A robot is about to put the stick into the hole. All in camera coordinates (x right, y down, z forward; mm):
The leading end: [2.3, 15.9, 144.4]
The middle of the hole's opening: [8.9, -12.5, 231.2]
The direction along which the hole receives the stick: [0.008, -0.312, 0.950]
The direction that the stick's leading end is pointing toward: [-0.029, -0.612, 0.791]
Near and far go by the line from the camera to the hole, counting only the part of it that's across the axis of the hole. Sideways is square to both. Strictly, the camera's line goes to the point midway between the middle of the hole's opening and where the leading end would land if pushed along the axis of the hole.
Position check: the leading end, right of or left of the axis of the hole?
left

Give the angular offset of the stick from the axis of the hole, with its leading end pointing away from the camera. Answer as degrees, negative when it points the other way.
-20

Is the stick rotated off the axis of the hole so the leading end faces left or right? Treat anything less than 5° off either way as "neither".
neither

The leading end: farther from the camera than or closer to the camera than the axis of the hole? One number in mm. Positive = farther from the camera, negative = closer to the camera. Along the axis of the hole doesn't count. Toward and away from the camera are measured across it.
-1
